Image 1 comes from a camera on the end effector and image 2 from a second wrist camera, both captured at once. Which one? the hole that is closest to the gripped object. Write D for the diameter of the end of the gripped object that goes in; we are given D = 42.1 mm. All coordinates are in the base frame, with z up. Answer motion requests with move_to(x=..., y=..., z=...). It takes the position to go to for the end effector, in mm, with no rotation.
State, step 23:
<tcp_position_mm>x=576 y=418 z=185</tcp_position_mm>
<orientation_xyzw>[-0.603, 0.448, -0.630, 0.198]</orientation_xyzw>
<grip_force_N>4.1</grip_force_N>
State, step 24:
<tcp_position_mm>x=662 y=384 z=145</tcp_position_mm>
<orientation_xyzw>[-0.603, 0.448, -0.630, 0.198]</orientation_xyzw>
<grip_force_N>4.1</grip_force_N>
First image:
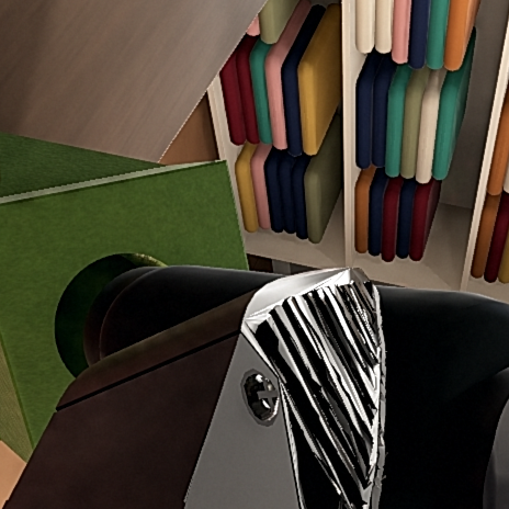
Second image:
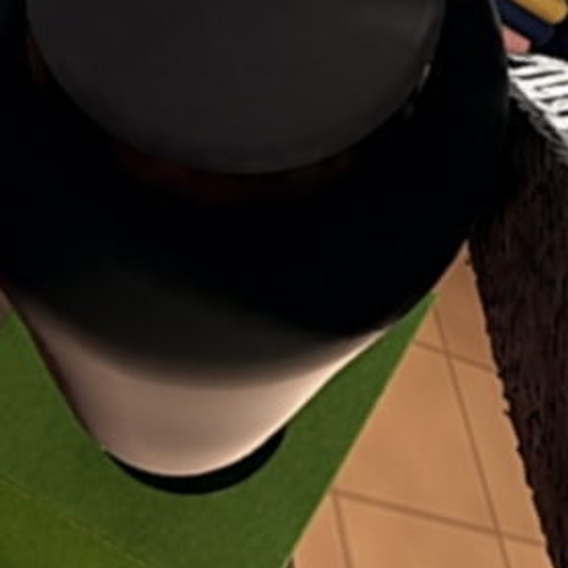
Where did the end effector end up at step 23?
x=576 y=418 z=185
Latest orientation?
[-0.603, 0.448, -0.630, 0.198]
